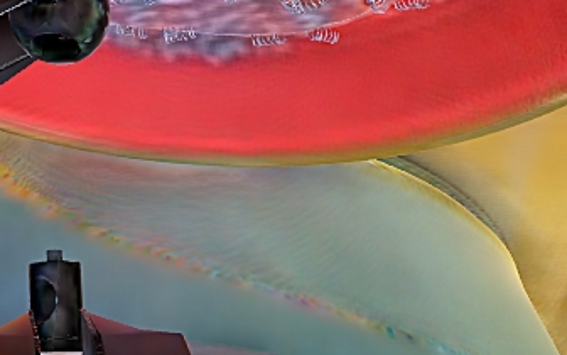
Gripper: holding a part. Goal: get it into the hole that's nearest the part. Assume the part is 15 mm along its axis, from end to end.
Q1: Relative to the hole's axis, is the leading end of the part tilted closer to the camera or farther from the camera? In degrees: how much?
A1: 14° closer
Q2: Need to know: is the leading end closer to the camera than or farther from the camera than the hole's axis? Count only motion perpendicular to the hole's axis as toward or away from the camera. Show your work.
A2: Leading end at (54, 250), hole at (55, 47)
Gap along the axis ≈ 37.9 mm
Pushed straight in, it lands at (77, 42)
Its miss has a component of 7.1 px closer to the camera
Scale that way ≈ 2.91 px/mm
Offset = 7.1 / 2.91 = 2.4 mm
So: closer
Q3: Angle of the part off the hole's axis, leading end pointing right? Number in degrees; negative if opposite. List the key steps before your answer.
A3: Leading end at (54, 250)
10 mm back along its center line: (56, 317)
If it were straight, that would be at (47, 313)
The difference has a component of 9.9 px right
At about 6.49 px/mm, that's 9.9 / 6.49 = 1.5 mm
Its tail end leans asin(1.5 / 10) = 9° that way, so its leading end points left
So: -9
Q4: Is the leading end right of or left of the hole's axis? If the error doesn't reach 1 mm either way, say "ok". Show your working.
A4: Leading end at (54, 250), hole at (55, 47)
Gap along the axis ≈ 37.9 mm
Pushed straight in, it lands at (77, 42)
Its miss has a component of 20.8 px right
Scale that way ≈ 5.69 px/mm
Offset = 20.8 / 5.69 = 3.7 mm
So: right
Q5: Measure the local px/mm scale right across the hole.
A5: 5.7
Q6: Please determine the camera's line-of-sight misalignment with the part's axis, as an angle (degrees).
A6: 82
